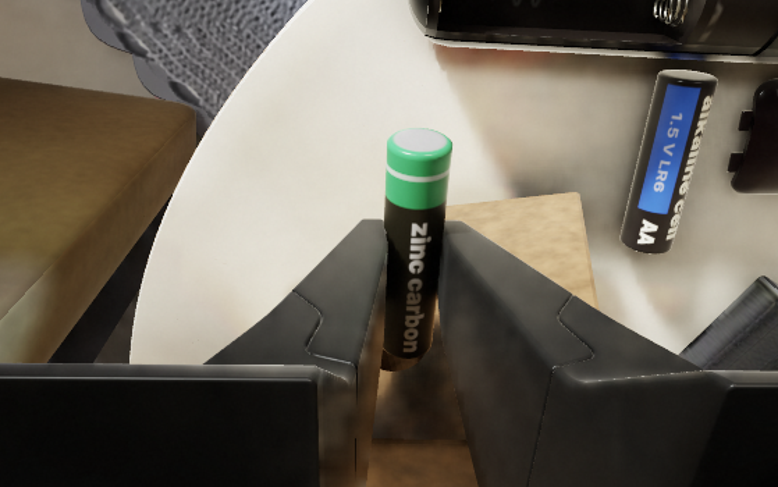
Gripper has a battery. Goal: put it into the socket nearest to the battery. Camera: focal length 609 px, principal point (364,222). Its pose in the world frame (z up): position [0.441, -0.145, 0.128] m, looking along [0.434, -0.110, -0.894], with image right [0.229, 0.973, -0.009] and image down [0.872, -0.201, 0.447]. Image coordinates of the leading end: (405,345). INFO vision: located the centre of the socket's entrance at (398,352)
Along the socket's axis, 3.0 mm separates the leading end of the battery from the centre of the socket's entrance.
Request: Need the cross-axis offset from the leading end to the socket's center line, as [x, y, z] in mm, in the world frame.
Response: [0.0, -1.9, -2.0]

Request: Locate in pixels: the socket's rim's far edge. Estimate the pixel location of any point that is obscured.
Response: (394,336)

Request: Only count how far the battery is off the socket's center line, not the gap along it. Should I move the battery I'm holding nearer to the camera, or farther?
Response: I should move it farther.

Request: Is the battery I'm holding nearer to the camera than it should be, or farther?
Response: It's nearer than it should be.

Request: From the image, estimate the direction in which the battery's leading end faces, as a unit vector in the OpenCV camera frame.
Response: [-0.02, 0.83, 0.55]

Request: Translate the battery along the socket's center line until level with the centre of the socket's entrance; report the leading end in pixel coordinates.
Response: (408,357)

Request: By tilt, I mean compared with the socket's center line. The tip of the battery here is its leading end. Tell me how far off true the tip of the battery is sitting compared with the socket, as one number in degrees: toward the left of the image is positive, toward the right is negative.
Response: 13°

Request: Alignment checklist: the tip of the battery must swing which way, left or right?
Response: right

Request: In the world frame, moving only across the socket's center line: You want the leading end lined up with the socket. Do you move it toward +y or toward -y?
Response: -y

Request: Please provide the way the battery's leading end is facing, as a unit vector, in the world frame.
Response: [0.96, -0.24, -0.12]

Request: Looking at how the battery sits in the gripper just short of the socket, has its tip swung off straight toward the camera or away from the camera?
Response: Its tip has swung 9° away from the camera.

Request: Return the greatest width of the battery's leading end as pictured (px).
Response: 51

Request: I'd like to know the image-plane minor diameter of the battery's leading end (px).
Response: 37

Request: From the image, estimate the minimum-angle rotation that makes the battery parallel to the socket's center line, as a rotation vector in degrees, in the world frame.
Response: [0, -7, 14]
